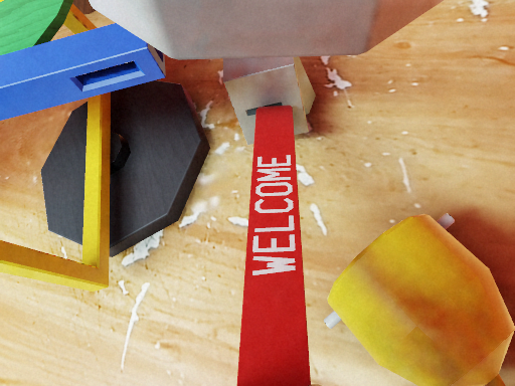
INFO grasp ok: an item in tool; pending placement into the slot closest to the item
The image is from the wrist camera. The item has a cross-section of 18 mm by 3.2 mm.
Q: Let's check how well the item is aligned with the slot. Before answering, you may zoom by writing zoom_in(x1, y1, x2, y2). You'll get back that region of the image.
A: zoom_in(200, 60, 350, 210)
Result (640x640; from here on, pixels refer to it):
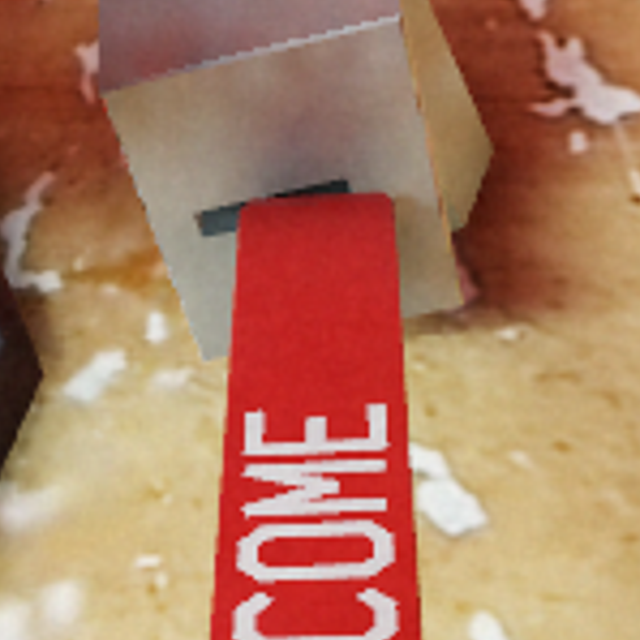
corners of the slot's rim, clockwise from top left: [192, 213], [347, 177], [354, 203], [201, 238]
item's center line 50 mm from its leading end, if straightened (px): [355, 522]
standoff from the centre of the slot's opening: 0.6 mm
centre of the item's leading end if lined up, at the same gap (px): [274, 211]
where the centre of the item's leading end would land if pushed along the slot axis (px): [316, 196]
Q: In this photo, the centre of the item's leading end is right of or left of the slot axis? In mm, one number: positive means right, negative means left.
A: 5.2
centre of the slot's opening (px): [273, 208]
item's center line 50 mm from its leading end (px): [316, 447]
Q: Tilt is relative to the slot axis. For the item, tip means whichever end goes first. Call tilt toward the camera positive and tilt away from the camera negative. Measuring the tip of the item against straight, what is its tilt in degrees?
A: -12°
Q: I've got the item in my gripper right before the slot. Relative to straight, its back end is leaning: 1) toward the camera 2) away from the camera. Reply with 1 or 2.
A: 1
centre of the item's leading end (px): [317, 199]
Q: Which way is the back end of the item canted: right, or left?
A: It's canted left.
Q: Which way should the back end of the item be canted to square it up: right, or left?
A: It should be canted right.
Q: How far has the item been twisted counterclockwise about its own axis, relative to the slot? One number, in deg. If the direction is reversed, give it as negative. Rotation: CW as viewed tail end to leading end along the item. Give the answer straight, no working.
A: -9
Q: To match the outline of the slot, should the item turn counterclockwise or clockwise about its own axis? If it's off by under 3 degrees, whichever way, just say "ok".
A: counterclockwise
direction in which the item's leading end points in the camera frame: [0.03, -0.64, 0.77]
